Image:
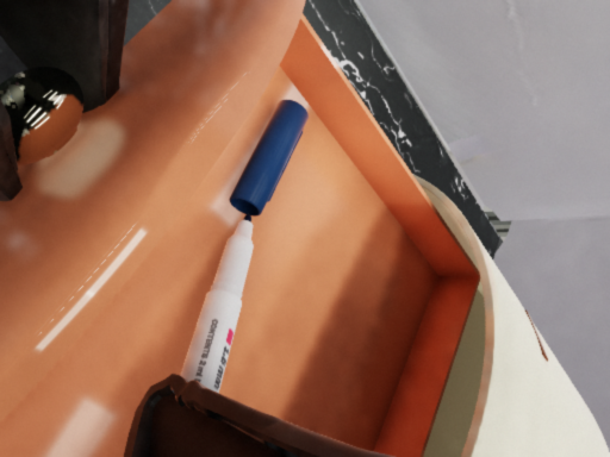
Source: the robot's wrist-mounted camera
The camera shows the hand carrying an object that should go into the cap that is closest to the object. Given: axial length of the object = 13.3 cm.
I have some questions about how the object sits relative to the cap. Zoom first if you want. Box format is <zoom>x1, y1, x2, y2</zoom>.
<zoom>170, 170, 290, 290</zoom>
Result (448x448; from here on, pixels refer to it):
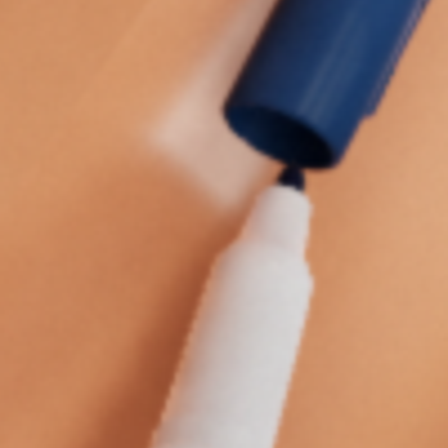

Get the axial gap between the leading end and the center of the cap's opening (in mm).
2.6 mm

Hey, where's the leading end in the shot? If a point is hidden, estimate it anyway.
[295, 166]

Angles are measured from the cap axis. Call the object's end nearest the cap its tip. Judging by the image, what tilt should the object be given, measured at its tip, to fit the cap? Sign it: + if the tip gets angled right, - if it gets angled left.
7.3°

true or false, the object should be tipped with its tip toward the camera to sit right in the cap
true

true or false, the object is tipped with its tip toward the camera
false

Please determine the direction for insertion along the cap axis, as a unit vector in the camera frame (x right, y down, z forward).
[0.37, -0.84, 0.41]

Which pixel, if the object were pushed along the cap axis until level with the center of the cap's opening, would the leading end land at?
[308, 141]

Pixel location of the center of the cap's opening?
[280, 137]

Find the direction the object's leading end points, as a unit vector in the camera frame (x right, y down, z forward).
[0.13, -0.72, 0.68]
